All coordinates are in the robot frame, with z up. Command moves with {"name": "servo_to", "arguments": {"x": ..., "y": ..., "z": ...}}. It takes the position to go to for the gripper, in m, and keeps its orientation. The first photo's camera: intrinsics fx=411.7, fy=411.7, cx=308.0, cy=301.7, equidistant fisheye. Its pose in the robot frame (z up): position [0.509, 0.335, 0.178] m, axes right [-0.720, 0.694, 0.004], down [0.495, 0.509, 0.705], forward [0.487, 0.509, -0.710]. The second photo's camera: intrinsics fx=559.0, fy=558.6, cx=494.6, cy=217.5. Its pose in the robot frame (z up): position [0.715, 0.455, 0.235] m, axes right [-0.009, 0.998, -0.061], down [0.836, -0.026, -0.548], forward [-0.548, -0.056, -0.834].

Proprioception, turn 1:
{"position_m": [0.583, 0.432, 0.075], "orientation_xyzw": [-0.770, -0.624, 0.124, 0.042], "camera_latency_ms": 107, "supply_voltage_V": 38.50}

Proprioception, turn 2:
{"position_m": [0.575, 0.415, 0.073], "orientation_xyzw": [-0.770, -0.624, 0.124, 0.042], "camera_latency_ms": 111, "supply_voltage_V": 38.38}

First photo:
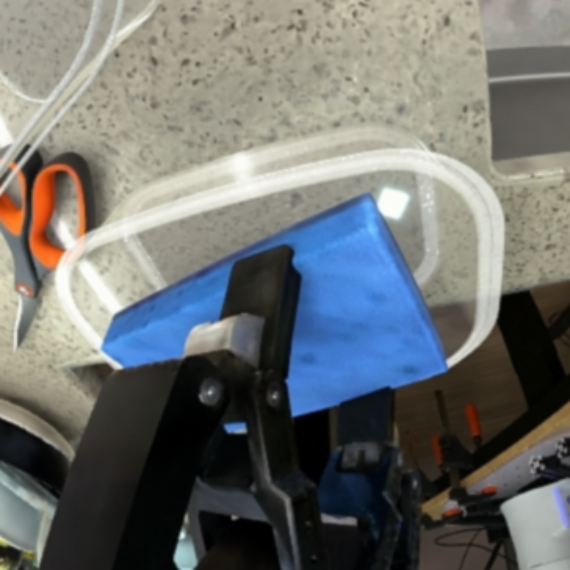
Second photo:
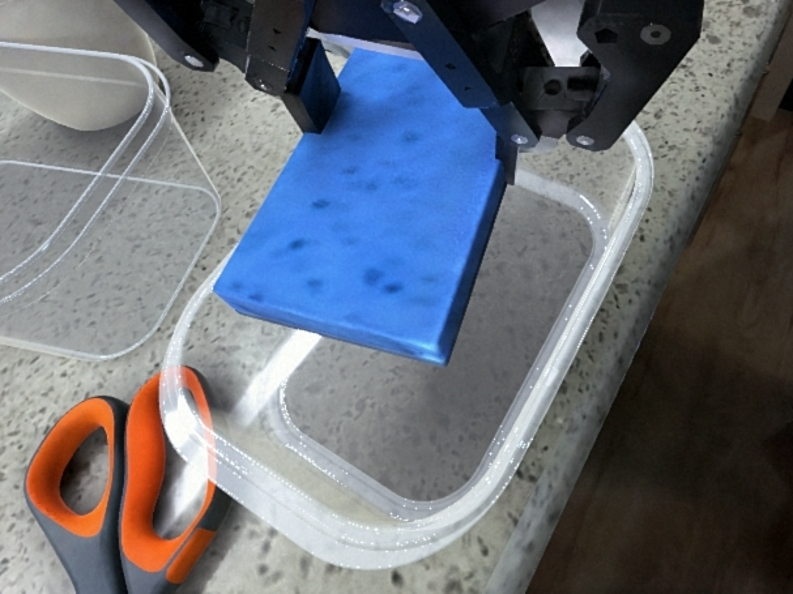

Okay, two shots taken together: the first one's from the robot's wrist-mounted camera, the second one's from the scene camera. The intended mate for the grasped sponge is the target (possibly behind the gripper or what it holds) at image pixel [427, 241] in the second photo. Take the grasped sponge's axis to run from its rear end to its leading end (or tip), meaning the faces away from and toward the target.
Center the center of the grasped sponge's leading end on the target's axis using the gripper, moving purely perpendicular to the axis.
{"name": "servo_to", "arguments": {"x": 0.586, "y": 0.424, "z": 0.073}}

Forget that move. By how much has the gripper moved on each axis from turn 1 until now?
[-0.008, -0.017, -0.002]
